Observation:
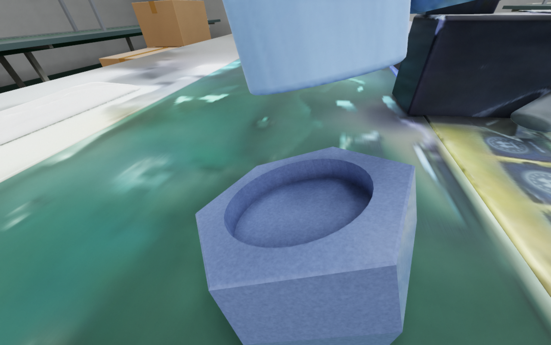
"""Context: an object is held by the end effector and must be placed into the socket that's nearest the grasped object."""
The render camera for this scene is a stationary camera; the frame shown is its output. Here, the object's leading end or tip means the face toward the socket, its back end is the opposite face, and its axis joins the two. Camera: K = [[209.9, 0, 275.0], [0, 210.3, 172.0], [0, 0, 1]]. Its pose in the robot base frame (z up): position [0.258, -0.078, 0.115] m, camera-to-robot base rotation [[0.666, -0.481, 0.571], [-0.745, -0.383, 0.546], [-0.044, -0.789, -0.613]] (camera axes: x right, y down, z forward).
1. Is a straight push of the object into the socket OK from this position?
No. Swing the object's back end 4 degrees left, pivoting on its leading end. Shift the object 19.7 mm left and 12.0 mm to the near side. Then push it straight in.
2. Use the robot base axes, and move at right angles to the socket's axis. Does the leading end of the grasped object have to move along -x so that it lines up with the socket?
yes
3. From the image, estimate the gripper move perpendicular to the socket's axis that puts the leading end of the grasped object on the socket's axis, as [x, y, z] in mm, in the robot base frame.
[-21.9, 6.9, -2.5]
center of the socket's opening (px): [293, 191]
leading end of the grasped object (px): [320, 76]
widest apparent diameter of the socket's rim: 154 px
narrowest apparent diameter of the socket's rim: 80 px
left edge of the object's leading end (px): [251, 93]
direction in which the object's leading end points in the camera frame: [0.22, 0.87, 0.44]
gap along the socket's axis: 36.2 mm
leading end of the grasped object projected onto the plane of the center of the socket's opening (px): [338, 166]
